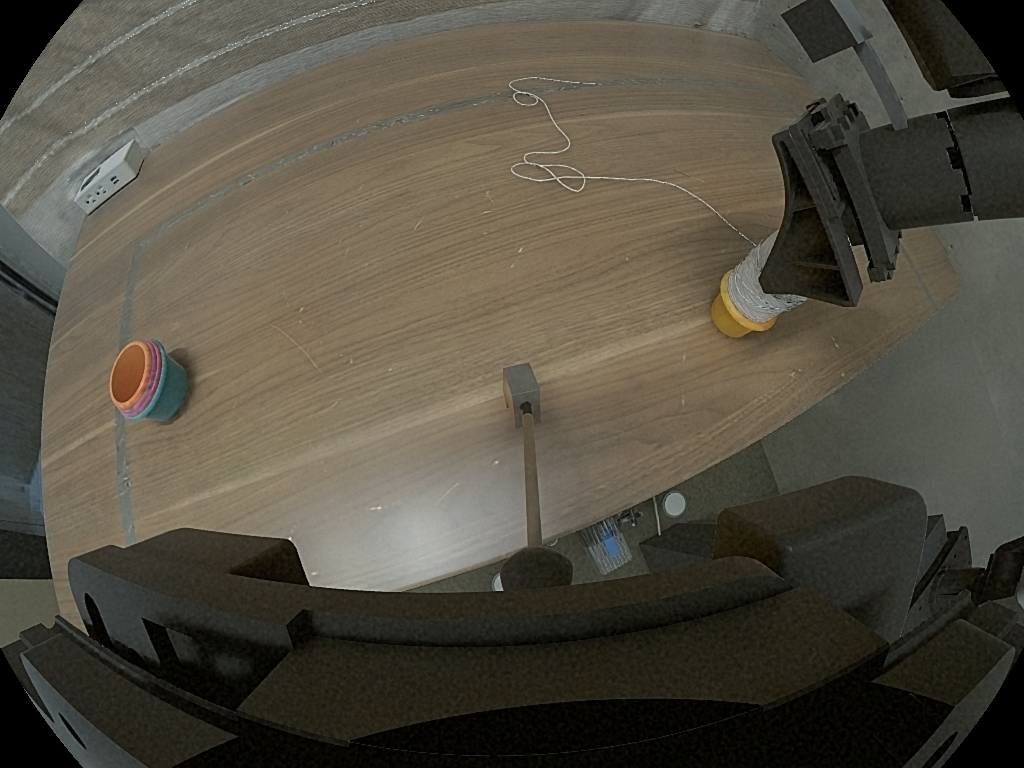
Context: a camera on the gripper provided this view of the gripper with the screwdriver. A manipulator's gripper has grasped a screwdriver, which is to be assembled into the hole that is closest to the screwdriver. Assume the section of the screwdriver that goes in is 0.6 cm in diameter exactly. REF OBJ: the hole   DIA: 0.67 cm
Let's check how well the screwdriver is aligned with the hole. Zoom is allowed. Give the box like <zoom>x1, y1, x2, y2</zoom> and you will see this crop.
<zoom>470, 370, 570, 470</zoom>
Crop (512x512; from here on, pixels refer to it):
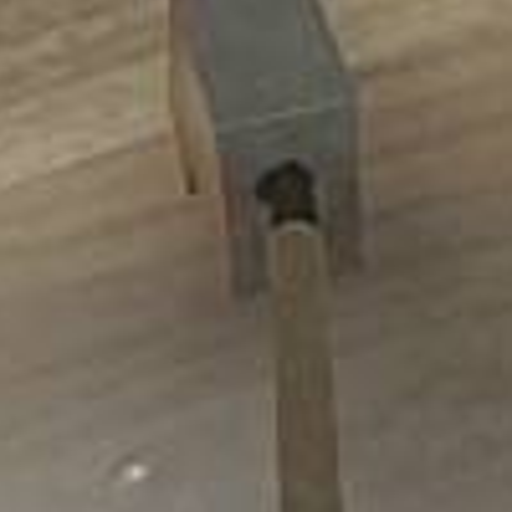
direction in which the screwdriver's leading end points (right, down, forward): [0.00, -0.57, 0.82]
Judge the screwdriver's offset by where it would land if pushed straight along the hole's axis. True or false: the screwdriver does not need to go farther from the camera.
False
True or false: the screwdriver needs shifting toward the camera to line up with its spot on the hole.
False
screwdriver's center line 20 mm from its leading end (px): (297, 278)
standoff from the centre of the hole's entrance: 2.6 mm
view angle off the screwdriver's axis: 38 degrees
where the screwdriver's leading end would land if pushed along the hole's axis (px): (285, 147)
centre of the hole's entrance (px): (284, 185)
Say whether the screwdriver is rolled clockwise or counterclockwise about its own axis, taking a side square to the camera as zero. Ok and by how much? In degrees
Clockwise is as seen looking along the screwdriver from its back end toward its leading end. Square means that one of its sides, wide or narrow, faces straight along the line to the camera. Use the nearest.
Hard to tell from this view: somewhere between 23 degrees clockwise and 14 degrees counterclockwise. A closer look or another angle would help.
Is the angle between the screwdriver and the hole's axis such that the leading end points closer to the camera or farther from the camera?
farther
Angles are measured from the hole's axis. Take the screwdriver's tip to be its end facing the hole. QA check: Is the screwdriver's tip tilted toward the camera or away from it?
The tip is tilted 13° away from the camera.
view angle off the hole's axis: 50 degrees
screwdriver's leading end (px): (290, 164)
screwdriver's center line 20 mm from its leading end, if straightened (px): (338, 296)
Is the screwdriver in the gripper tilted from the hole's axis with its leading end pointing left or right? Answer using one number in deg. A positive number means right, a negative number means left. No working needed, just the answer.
10
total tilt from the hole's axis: 17 degrees
